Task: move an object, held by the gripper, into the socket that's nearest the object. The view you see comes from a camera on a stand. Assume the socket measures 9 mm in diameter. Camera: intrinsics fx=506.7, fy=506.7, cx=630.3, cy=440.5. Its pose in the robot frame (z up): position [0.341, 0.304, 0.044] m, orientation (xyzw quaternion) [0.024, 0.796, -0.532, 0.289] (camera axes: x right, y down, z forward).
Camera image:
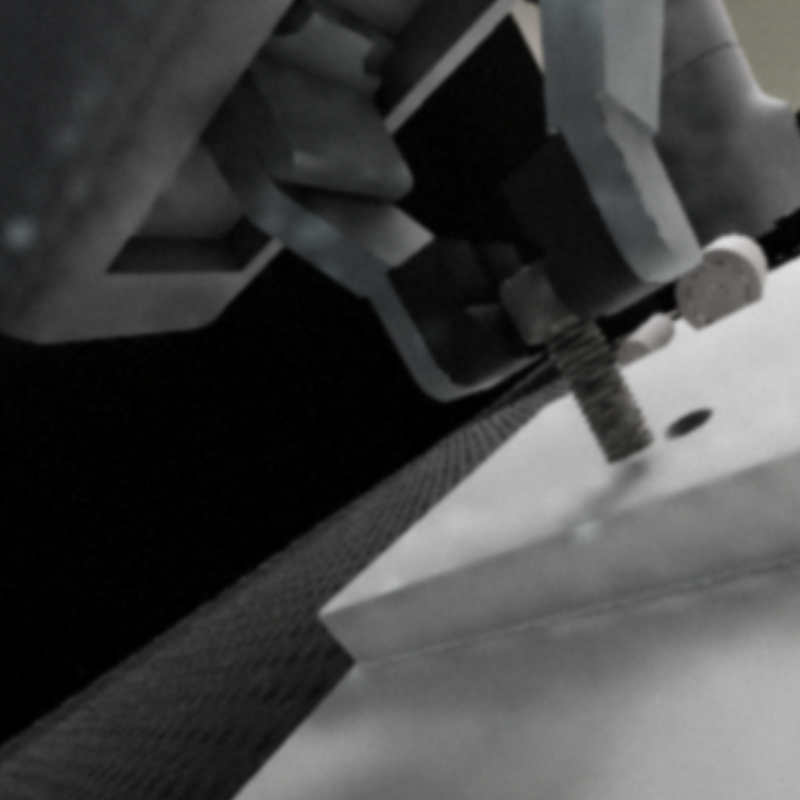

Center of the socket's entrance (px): x=686, y=423
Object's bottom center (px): x=631, y=451
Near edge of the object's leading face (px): x=632, y=455
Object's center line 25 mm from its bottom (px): x=550, y=295
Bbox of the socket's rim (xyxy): [661, 408, 711, 439]
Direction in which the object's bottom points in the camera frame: [0.46, 0.88, 0.12]
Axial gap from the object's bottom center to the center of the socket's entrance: 2 mm
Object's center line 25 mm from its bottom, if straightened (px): x=540, y=296
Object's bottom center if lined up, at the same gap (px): x=679, y=411
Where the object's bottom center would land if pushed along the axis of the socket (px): x=639, y=464

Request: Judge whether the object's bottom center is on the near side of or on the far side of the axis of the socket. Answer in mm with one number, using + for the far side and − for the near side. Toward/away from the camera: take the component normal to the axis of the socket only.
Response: -7

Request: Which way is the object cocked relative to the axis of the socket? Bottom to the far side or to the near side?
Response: Near side

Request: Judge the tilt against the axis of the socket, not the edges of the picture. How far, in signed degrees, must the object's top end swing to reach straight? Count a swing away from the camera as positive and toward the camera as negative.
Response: -9°

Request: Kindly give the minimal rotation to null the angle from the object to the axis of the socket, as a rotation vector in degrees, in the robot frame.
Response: [-9, -1, 0]

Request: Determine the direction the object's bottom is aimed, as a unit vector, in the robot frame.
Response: [-0.02, 0.16, -0.99]

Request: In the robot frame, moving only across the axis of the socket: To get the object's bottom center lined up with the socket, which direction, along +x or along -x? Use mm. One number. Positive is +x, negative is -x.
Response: -6

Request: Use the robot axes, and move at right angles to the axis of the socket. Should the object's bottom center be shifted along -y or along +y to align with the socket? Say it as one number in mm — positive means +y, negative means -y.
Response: -10

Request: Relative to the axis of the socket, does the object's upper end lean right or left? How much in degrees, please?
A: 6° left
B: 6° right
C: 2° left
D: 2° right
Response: D

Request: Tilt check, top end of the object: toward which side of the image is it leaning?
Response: Right
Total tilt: 9°
